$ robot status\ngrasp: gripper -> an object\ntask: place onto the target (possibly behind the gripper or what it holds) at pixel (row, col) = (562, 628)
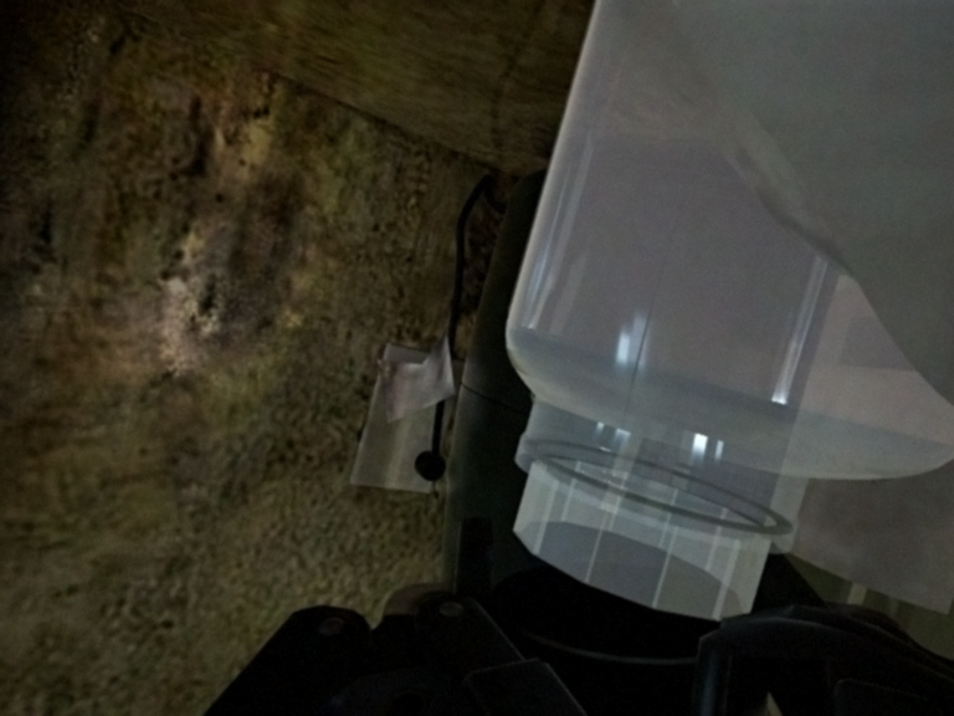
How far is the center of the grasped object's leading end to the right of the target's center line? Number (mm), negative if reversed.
1

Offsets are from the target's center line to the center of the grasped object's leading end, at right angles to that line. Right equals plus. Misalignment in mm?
1 mm

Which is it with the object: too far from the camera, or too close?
Too close to the camera, 3 mm.

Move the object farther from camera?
Yes

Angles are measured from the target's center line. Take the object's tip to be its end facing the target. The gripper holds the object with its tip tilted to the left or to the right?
The tip is tilted to the left.
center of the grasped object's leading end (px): [623, 603]
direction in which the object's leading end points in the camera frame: [0.02, -1.00, -0.02]
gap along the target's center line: 8 mm
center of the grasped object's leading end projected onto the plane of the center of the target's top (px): [633, 568]
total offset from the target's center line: 3 mm
